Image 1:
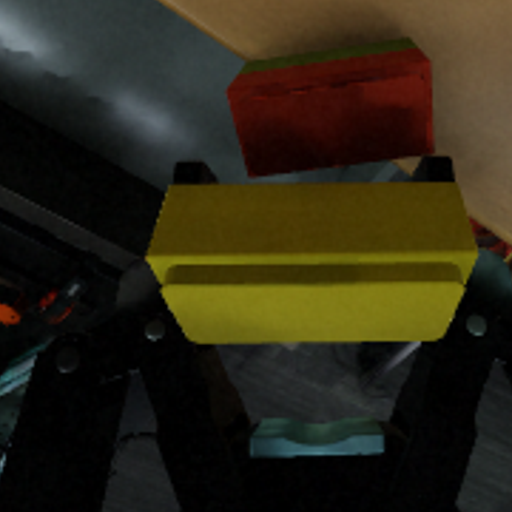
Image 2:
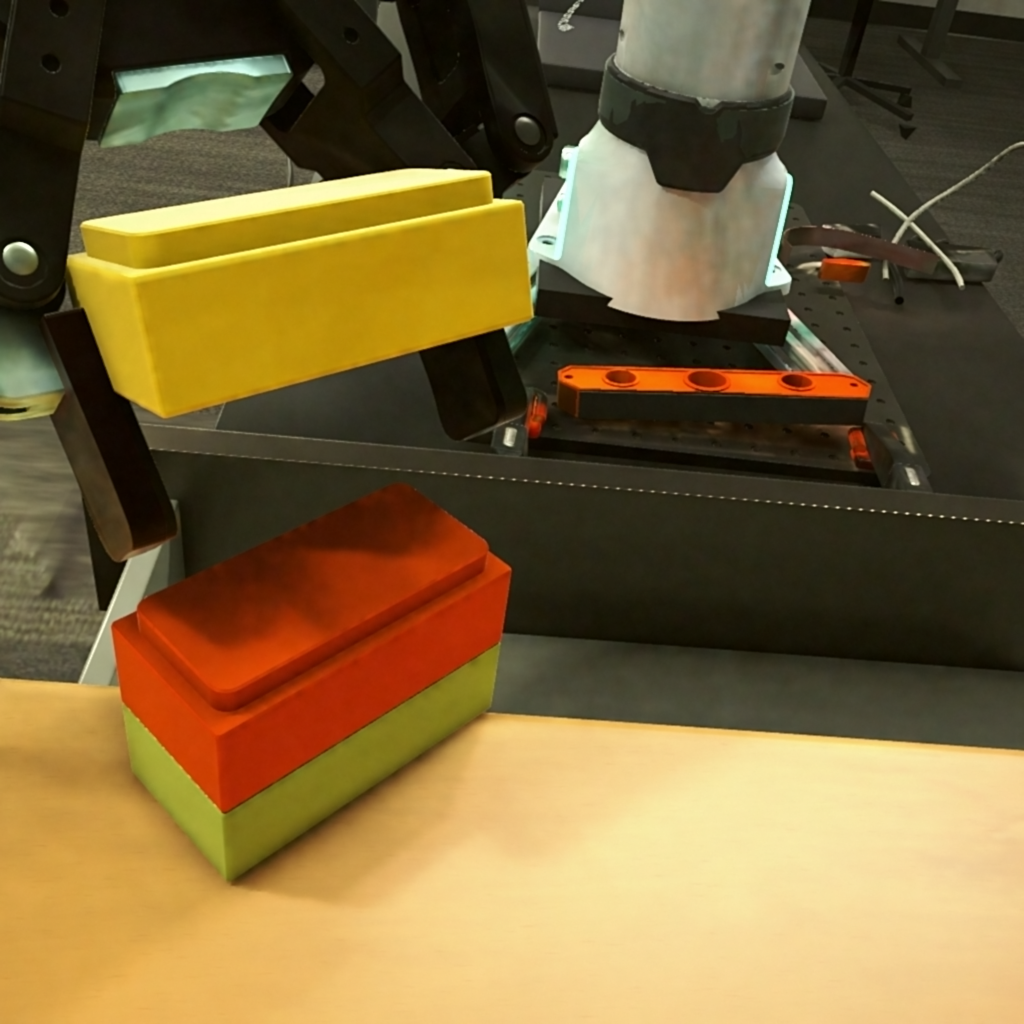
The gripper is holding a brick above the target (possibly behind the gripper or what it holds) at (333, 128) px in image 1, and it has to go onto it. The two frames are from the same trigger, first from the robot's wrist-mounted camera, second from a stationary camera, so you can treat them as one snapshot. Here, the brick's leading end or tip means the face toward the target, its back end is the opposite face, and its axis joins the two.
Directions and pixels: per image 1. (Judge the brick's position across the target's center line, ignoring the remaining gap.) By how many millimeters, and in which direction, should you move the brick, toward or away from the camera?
11 mm toward the camera

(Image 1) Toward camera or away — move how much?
11 mm toward the camera.

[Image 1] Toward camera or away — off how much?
11 mm away from the camera.

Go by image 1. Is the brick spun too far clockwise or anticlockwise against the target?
clockwise

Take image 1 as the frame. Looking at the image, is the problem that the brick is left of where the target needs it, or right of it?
It's left of it.

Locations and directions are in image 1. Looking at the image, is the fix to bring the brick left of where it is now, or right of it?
The fix is to bring it right.

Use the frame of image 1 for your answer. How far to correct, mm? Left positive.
-4 mm

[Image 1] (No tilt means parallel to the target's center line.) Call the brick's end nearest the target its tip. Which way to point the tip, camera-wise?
Away from the camera.
